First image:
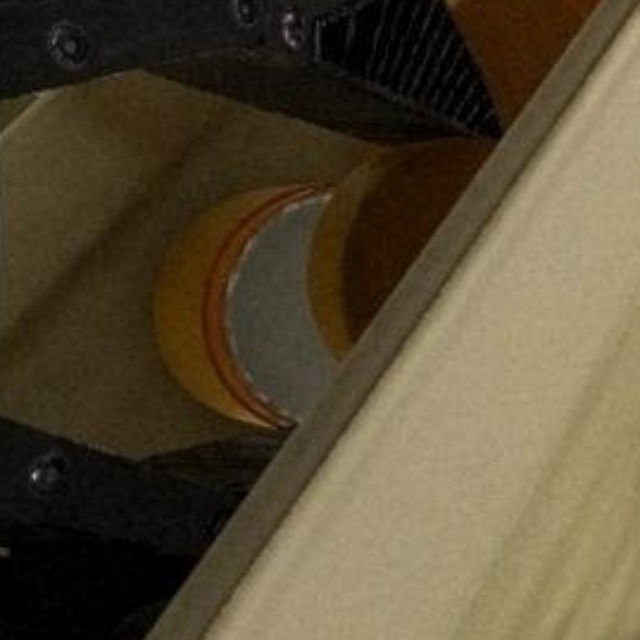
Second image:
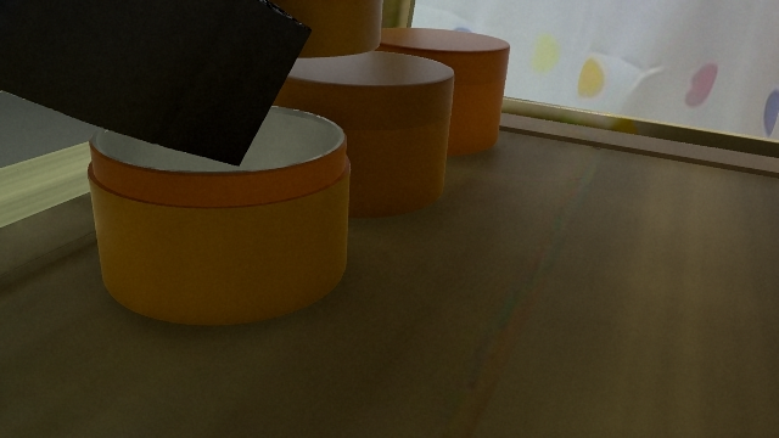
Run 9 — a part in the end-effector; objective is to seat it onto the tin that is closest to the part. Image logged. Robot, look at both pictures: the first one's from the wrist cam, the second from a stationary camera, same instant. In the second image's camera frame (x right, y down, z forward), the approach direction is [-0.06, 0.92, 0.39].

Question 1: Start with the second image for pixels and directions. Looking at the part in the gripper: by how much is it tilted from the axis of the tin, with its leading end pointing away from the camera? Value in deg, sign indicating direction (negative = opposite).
-1
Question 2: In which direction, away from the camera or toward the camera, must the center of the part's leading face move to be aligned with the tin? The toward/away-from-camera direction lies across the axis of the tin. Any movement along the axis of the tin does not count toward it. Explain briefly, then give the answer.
The second image: leading end at [252, 36], tin at [223, 131]
The first image: leading end at [443, 275], tin at [361, 310]
Let g be the gap along the axis, d the offset away from the second image's camera, and s the offset to the right in the second image
s ≈ 6.2 mm
In the second image it looks 19.2 mm out along the axis: 0.96 g + 0.28 d - 0.01 s = 19.2
In the first image it looks -8.0 mm across the axis (down is positive): -1.0 d - 0.08 s = -8.0
Solving: g = 17.9 mm, d = 7.5 mm
=> toward
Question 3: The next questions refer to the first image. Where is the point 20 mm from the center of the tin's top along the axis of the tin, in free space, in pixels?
[418, 315]
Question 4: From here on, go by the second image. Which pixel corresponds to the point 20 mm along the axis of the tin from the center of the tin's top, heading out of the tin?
[220, 29]
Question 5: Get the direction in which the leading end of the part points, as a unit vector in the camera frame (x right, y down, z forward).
[-0.07, 0.92, 0.38]
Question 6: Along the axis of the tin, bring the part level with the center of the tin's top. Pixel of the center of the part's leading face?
[253, 121]
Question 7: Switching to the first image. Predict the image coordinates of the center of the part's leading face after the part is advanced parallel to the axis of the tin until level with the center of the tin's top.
[392, 274]
